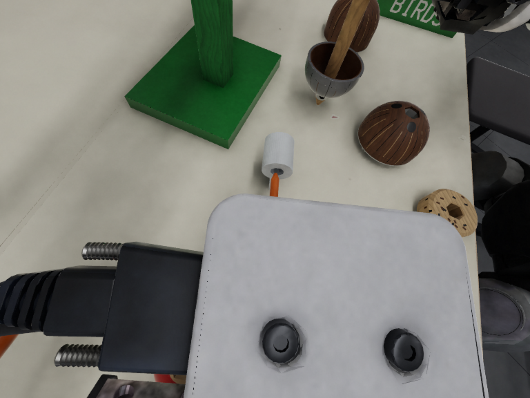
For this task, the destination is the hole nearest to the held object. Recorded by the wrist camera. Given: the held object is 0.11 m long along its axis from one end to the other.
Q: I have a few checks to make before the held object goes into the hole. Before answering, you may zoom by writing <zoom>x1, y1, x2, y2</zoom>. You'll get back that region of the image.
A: <zoom>220, 120, 320, 220</zoom>
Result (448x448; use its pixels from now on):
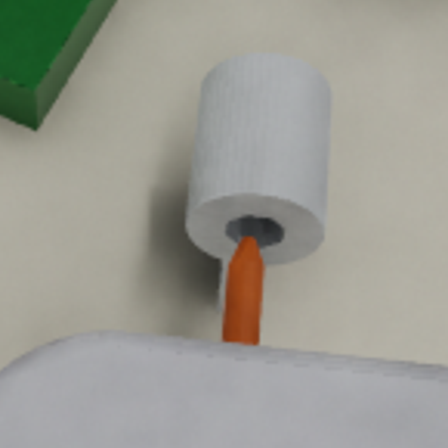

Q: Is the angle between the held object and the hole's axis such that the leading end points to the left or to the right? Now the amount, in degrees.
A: 0.1° left

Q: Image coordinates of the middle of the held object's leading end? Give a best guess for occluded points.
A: (248, 239)

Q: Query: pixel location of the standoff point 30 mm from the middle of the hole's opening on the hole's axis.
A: (243, 373)

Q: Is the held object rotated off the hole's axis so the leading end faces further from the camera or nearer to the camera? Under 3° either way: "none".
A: none

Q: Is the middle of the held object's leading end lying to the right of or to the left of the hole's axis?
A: left

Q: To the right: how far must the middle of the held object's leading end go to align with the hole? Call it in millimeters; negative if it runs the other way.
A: 1.2

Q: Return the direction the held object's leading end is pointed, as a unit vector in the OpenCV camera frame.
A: [0.09, -0.91, 0.40]

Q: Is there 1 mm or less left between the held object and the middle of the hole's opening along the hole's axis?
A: no

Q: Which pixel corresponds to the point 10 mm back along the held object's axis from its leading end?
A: (244, 288)

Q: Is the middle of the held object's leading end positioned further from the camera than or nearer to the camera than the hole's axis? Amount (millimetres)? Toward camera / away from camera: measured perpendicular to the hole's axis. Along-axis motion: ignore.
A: 10.5 mm nearer

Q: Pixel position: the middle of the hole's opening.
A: (254, 232)

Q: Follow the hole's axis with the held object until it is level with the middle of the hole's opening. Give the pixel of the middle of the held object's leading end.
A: (251, 202)

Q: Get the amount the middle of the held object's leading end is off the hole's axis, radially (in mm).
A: 10.6
